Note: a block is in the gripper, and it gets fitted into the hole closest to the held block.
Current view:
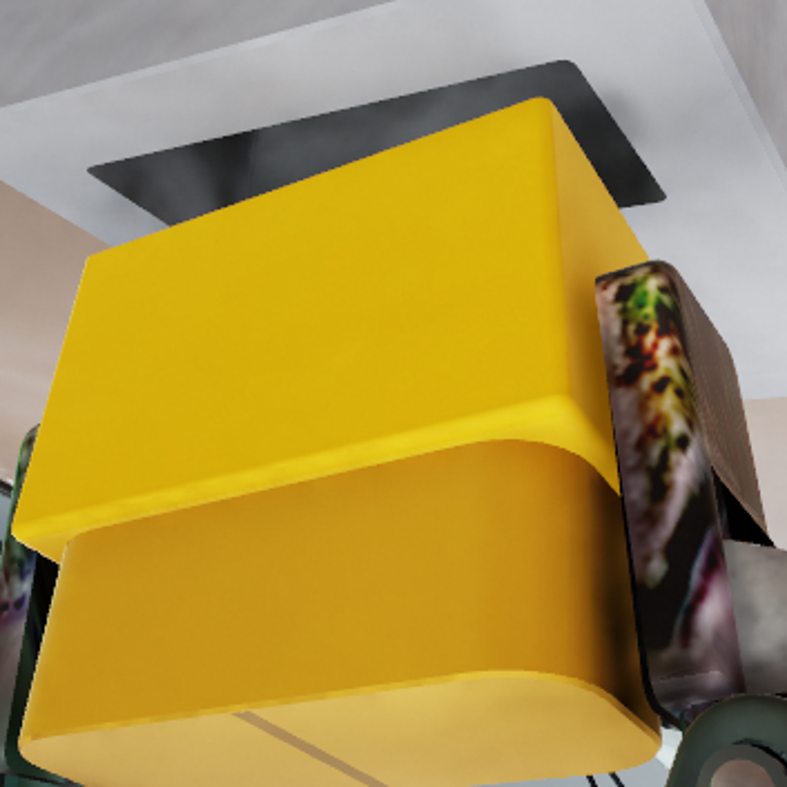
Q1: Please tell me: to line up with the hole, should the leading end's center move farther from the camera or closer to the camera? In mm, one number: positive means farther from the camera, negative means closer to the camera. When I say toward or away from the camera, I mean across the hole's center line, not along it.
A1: -0.8
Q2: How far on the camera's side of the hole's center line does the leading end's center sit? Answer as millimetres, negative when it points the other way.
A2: -0.8
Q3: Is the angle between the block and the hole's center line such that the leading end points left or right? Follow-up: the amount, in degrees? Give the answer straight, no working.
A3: 0°
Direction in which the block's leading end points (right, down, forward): [0.05, -0.77, 0.64]
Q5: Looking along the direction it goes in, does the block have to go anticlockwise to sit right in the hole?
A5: No
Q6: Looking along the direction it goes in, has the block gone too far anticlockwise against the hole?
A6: Yes
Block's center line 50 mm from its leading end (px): [329, 678]
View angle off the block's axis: 52°
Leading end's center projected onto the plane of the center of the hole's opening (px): [369, 187]
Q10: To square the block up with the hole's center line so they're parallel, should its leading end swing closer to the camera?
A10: Yes
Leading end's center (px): [362, 260]
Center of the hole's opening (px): [371, 184]
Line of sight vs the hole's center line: 63°
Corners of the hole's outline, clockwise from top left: [81, 168], [571, 57], [670, 200], [236, 270]
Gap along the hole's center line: 10.0 mm
